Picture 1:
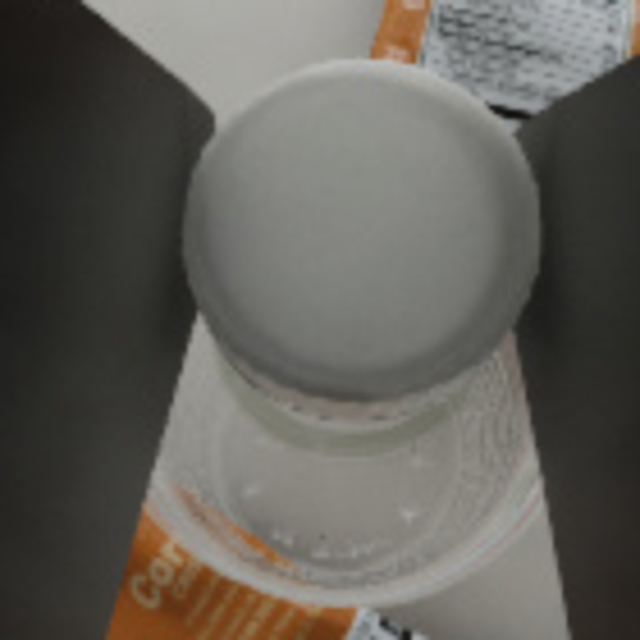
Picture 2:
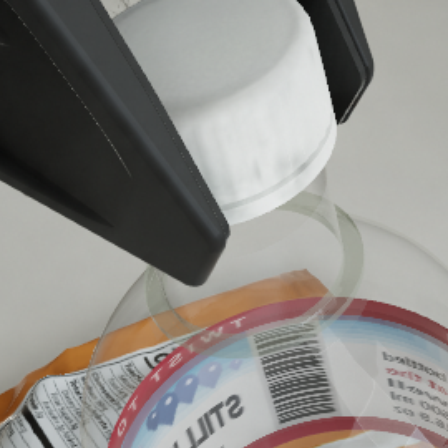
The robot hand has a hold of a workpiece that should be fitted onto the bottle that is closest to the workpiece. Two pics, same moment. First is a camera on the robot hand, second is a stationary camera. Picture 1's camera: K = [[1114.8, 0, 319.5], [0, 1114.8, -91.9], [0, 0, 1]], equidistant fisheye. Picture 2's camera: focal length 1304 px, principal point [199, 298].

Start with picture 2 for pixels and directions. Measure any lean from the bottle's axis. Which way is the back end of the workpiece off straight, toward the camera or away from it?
Away from the camera, by 1.5°.
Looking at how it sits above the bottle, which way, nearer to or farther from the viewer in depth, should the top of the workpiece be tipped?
Toward the viewer
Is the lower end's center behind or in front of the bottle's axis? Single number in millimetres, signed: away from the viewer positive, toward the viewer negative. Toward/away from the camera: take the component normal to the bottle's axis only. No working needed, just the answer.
-0.5
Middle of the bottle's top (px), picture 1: [350, 319]
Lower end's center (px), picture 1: [359, 264]
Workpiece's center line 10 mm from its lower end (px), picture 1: [362, 236]
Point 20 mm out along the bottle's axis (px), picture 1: [357, 273]
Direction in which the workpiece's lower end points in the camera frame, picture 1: [0.01, 0.52, 0.85]
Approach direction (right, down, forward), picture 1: [0.00, 0.54, 0.84]
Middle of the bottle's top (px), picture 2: [251, 263]
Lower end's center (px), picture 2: [219, 146]
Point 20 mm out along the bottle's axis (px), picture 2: [217, 150]
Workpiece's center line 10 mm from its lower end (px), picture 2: [198, 80]
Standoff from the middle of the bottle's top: 20.9 mm
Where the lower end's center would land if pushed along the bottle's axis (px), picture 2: [254, 265]
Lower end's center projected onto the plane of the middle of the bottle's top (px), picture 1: [352, 314]
